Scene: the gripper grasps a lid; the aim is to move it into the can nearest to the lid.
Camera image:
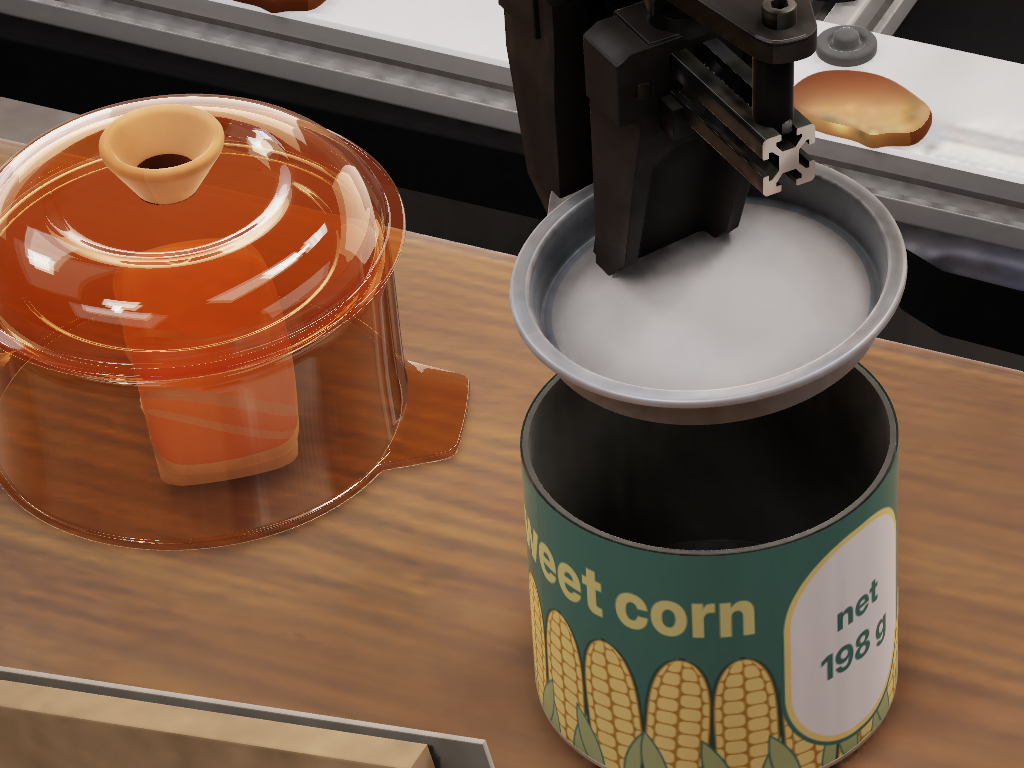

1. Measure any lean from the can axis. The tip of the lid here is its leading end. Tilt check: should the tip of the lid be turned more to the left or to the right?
left
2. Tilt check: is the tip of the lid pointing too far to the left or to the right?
right
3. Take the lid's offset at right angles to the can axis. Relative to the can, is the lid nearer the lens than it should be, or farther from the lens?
Farther
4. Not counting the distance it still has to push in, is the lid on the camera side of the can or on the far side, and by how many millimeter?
On the far side, 5 mm.
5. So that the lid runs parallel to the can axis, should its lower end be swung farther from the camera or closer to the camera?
Closer
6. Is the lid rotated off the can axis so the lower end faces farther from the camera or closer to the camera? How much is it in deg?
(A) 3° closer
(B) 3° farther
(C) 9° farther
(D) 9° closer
B
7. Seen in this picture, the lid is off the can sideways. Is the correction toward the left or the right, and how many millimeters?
Toward the left, 1 mm
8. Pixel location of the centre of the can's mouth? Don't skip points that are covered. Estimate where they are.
[709, 435]
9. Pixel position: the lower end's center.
[711, 310]
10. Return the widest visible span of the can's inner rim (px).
361
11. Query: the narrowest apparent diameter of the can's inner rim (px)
224
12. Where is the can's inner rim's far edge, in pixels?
[706, 326]
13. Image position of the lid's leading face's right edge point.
[887, 294]
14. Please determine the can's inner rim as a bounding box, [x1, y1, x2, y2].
[527, 326, 888, 552]
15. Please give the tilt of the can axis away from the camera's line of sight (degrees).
52
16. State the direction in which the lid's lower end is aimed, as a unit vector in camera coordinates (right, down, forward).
[0.13, 0.76, 0.64]
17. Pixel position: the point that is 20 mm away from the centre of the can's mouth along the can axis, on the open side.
[706, 341]
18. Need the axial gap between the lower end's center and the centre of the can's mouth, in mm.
23
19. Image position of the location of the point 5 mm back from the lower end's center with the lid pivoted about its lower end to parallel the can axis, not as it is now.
[711, 286]
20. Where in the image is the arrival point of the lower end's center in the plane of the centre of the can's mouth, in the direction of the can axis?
[714, 415]
